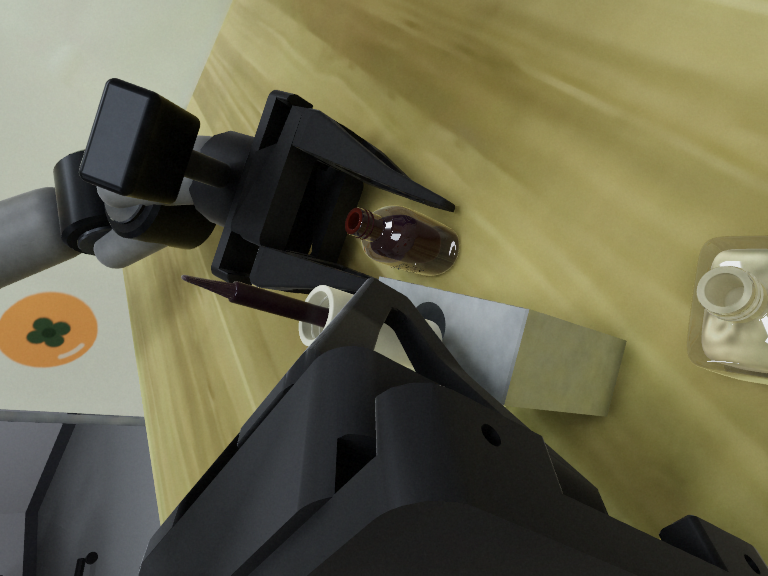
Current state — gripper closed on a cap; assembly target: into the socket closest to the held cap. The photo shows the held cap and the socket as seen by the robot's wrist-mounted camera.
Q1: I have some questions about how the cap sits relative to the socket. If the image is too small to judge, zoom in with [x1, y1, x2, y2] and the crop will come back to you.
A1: [250, 310, 480, 540]
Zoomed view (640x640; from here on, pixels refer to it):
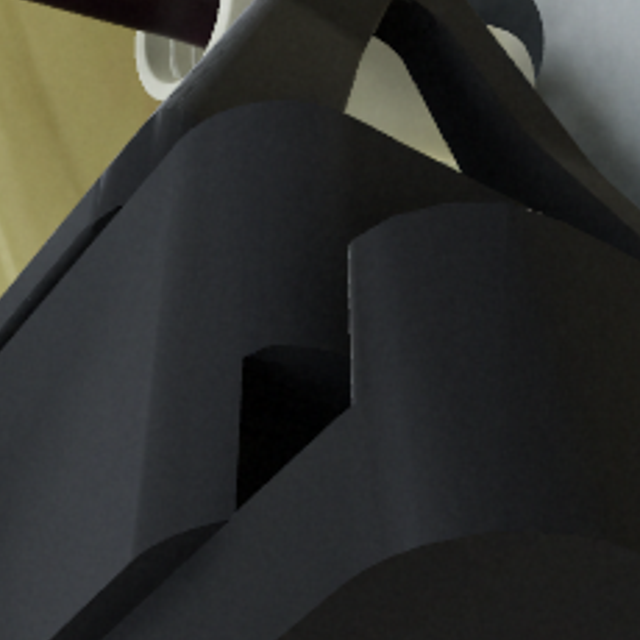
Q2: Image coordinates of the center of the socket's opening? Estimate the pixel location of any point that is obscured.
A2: (486, 51)
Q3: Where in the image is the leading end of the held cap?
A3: (486, 98)
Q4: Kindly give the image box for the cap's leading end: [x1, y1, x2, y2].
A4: [439, 29, 536, 168]
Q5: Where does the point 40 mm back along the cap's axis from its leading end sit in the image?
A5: (186, 16)
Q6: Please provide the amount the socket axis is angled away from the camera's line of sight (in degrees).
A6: 45°
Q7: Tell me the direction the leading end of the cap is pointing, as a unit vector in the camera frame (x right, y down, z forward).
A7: [0.77, 0.26, 0.58]
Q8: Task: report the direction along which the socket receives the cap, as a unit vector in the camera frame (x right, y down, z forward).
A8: [0.74, 0.21, 0.64]
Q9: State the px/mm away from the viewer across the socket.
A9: 6.2
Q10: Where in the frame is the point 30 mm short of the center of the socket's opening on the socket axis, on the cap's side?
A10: (283, 5)
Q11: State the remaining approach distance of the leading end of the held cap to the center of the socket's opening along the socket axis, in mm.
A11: 2 mm
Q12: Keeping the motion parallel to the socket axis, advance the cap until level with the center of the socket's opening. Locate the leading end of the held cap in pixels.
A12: (495, 100)
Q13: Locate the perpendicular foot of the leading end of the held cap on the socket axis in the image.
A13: (477, 49)
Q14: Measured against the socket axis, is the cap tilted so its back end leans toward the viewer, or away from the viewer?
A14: Away
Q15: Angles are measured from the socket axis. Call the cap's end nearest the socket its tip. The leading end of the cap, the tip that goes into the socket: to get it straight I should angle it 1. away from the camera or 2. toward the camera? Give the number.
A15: 1
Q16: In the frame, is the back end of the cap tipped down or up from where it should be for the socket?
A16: up
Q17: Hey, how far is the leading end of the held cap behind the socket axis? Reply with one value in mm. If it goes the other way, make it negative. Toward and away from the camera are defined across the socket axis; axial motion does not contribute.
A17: -3
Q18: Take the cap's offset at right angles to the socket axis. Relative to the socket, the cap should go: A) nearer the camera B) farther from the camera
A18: B
